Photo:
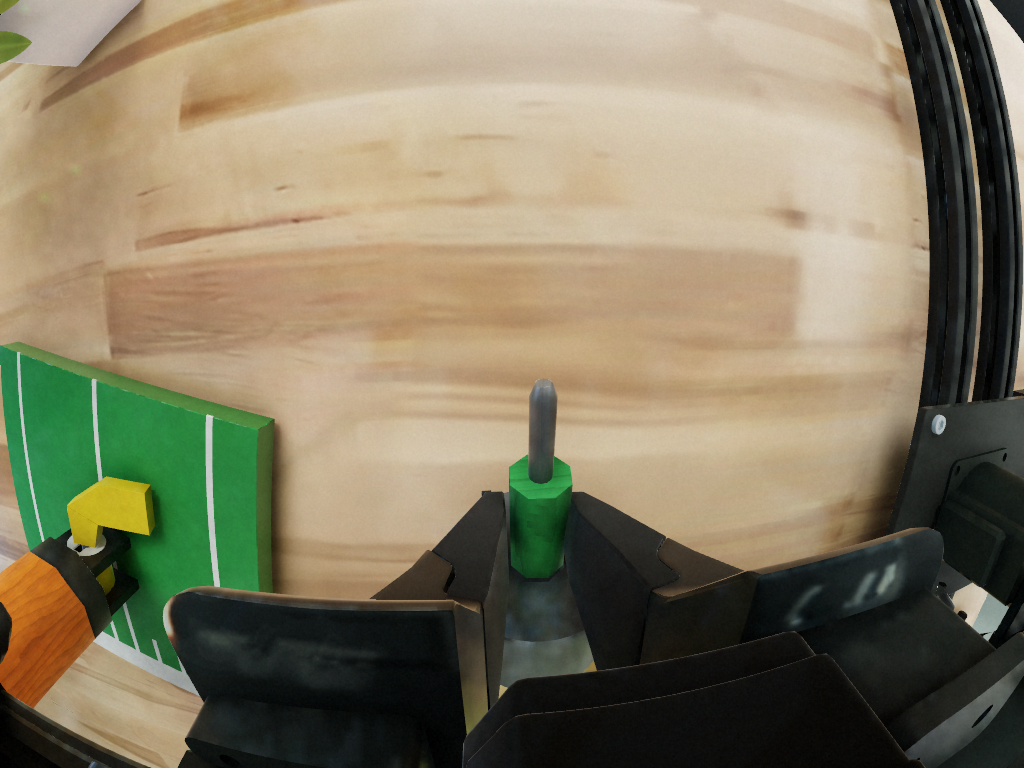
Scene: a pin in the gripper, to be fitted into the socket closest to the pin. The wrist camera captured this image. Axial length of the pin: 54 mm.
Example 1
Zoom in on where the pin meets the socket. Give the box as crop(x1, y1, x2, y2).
crop(460, 410, 660, 610)
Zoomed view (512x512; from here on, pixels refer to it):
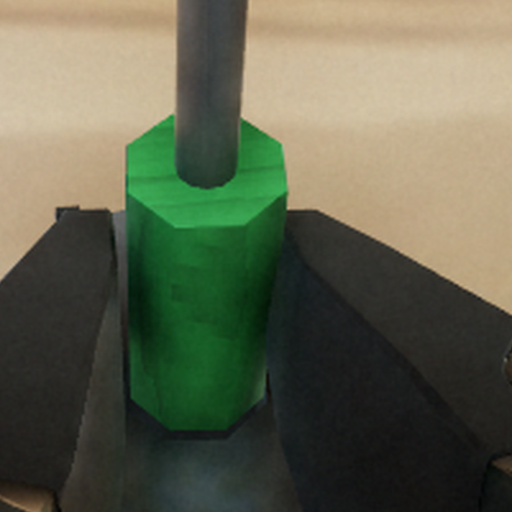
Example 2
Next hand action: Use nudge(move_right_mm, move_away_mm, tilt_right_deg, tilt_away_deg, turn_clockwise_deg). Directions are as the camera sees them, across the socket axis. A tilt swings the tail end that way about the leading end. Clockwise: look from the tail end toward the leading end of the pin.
nudge(-0.3, 0.2, 0, -2, 0)
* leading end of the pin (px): x=196, y=376
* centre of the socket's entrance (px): x=193, y=377
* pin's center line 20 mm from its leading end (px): x=202, y=250
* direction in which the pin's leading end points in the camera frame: [0.01, 0.82, 0.57]
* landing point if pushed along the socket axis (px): x=196, y=380
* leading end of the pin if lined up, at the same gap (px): x=193, y=374
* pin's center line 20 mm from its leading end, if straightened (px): x=203, y=255
